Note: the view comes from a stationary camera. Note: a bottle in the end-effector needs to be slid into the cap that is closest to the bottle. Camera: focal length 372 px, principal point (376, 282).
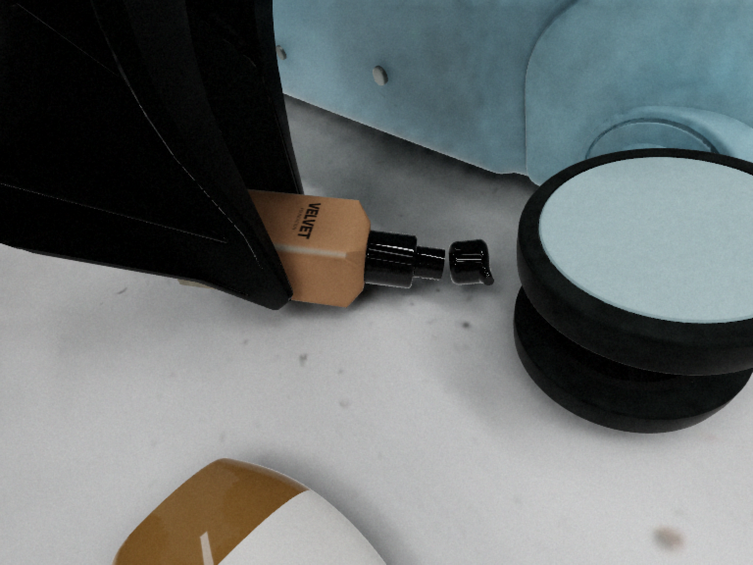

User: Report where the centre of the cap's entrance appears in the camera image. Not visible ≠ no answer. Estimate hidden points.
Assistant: (450, 263)
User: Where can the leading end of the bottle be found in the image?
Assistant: (442, 264)
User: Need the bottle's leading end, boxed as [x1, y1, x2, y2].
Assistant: [439, 248, 445, 280]
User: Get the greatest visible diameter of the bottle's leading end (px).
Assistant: 32
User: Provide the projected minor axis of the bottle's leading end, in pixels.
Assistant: 4
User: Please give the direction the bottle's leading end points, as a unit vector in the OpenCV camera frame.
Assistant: [0.99, 0.12, -0.04]
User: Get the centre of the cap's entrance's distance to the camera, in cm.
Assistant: 13.1 cm
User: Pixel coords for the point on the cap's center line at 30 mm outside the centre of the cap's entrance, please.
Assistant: (366, 270)
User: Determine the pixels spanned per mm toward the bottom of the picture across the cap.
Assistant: 2.9
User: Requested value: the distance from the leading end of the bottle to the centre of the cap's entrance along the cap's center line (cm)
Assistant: 0.3
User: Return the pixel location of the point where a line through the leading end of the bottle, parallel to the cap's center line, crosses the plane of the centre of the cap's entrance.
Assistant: (450, 263)
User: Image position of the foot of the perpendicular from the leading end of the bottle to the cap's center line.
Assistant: (441, 264)
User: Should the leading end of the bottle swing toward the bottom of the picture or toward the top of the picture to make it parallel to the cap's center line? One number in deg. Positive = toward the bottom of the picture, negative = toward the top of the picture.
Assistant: -12
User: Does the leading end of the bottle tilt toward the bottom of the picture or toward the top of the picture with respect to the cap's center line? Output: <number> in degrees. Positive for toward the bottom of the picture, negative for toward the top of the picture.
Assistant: +12
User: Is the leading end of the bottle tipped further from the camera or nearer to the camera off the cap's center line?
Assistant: further
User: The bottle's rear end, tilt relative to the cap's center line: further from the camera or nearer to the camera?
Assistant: nearer
